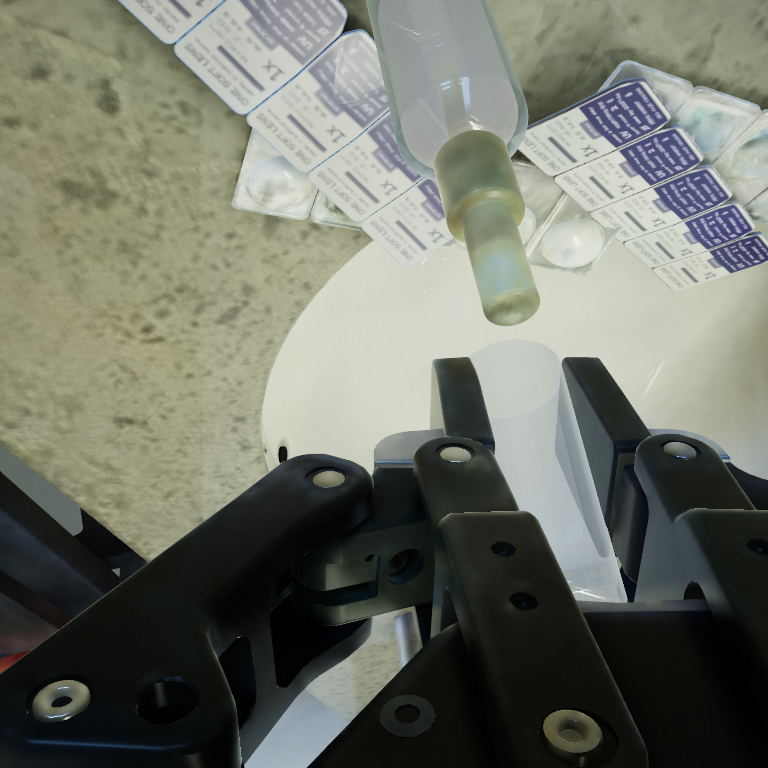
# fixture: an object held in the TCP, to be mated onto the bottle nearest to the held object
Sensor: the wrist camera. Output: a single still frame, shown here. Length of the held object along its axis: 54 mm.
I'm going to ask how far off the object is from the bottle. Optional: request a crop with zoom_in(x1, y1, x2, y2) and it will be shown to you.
zoom_in(250, 250, 710, 710)
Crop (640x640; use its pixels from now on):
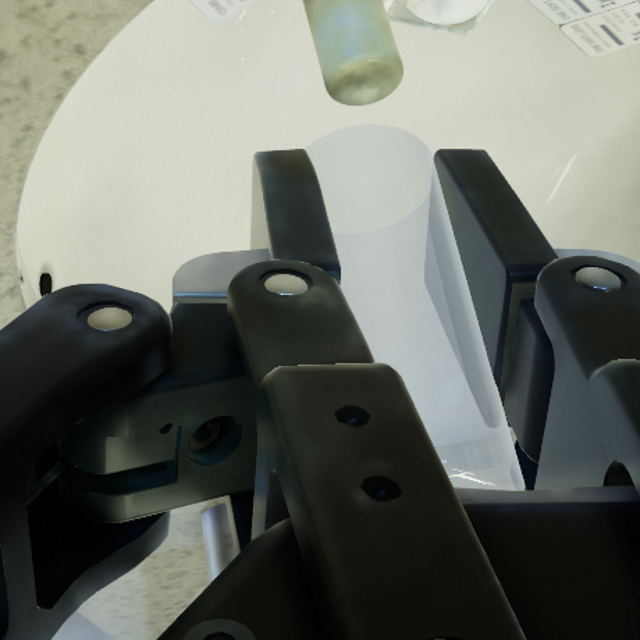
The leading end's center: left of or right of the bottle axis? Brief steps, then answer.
Leading end at [360, 181], bottle at [366, 84]
Gap along the axis ≈ 18.4 mm
Pushed straight on, it lands at [335, 83]
Its miss has a component of 29.8 px left
Scale that way ≈ 6.71 px/mm
Offset = 29.8 / 6.71 = 4.4 mm
Answer: Left
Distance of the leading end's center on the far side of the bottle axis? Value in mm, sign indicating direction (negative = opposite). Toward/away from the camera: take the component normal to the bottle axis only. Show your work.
Leading end at [360, 181], bottle at [366, 84]
Gap along the axis ≈ 18.4 mm
Pushed straight on, it lands at [335, 83]
Its miss has a component of 8.7 px closer to the camera
Scale that way ≈ 4.2 px/mm
Offset = 8.7 / 4.2 = 2.1 mm
Answer: -2.1
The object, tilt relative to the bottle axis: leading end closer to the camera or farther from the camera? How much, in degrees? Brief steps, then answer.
If it were straight, the object would be seen about 55° from end-on
It's seen about 44° from end-on
Its tail end leans 55 - 44 = 11° closer to the camera, so its leading end points farther from the camera
Answer: 11 degrees farther
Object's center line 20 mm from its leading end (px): [384, 285]
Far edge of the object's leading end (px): [374, 231]
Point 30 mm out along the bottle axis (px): [411, 248]
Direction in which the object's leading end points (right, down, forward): [-0.05, -0.68, 0.73]
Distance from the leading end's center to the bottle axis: 4.9 mm
